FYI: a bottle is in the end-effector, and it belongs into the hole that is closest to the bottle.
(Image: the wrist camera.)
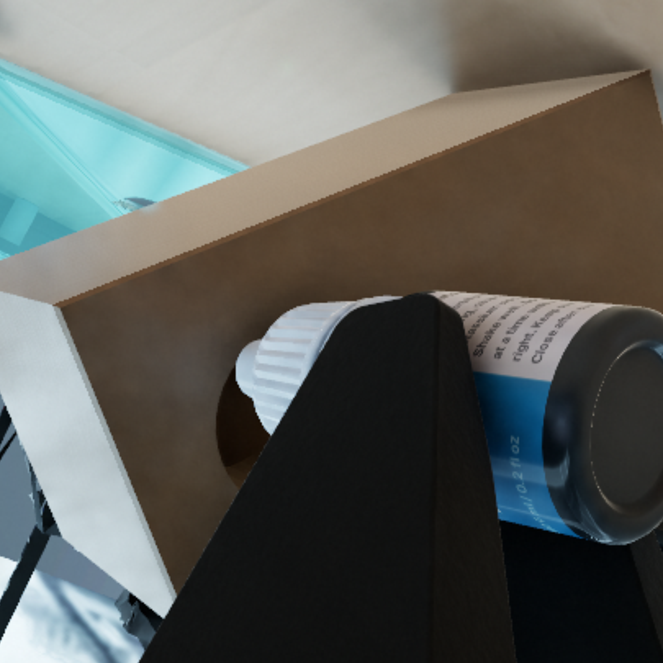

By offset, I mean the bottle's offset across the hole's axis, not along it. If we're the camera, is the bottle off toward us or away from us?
toward us
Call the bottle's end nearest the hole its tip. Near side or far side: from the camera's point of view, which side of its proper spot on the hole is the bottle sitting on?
Near side
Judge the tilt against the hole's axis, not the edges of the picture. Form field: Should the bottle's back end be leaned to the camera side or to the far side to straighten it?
The back end should be leaned 15° to the camera side.
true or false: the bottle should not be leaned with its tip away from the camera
false
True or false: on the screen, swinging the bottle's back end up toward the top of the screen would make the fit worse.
True
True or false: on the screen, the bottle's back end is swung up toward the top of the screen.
True
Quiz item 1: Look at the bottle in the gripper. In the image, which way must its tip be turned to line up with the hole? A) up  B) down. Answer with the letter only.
A
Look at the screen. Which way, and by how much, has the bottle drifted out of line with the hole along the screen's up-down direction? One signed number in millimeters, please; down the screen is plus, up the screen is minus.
-3.5 mm
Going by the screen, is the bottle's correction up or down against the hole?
The correction is down on the screen.
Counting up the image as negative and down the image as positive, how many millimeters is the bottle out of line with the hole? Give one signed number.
-3.5 mm
